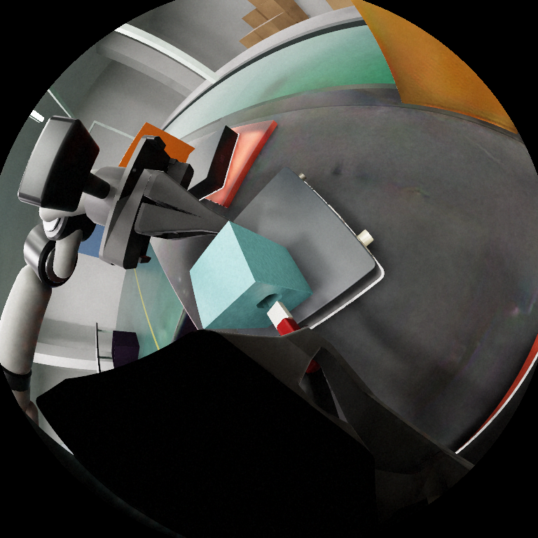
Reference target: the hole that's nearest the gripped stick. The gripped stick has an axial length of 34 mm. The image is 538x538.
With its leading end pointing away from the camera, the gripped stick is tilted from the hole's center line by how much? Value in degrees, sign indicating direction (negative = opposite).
16
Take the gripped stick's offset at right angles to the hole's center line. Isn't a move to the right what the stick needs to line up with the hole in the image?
No
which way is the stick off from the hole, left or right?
right
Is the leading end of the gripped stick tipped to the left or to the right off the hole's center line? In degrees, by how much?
left, 7 deg
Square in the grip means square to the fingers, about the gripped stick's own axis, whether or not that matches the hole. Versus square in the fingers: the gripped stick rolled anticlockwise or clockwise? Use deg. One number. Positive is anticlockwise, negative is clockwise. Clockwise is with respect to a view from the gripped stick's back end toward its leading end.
0
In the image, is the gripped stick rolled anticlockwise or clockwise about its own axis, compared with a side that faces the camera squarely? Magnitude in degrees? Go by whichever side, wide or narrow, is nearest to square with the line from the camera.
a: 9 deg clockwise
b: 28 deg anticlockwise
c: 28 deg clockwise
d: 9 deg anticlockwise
b
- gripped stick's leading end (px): (274, 307)
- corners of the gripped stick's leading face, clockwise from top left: (276, 300), (282, 302), (271, 314), (266, 313)
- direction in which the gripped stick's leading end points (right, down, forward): [-0.43, -0.53, 0.73]
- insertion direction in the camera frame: [-0.39, -0.76, 0.52]
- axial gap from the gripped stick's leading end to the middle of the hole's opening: 4.2 mm
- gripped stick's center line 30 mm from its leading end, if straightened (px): (303, 368)
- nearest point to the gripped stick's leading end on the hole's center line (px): (272, 308)
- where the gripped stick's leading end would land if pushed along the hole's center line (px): (270, 300)
